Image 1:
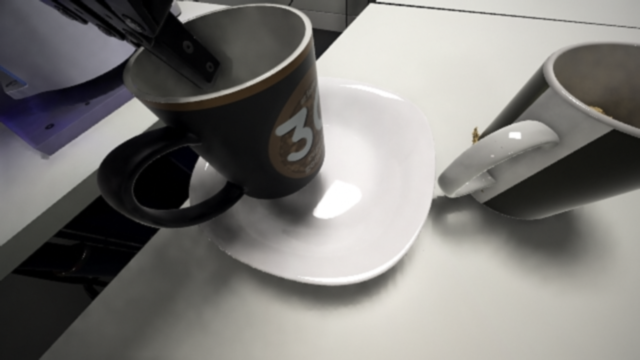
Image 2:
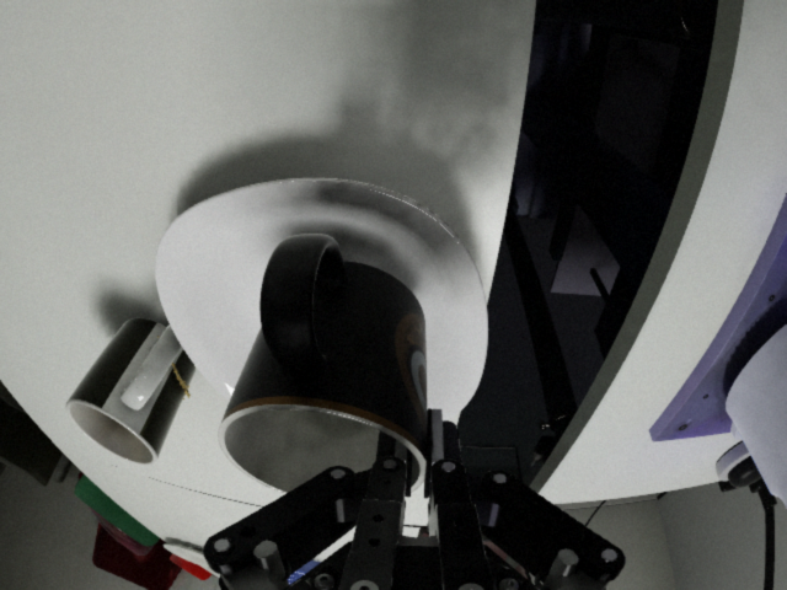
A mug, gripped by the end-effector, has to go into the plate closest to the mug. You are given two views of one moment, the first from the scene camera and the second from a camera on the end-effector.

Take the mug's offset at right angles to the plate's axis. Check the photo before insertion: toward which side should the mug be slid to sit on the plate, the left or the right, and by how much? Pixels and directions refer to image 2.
The left, 17.6 mm

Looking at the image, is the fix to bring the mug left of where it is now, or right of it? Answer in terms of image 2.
The fix is to bring it left.

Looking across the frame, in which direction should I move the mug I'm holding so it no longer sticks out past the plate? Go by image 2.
To the left.

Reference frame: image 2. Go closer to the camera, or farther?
Farther.

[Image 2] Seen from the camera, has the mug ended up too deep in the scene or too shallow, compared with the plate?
Too shallow
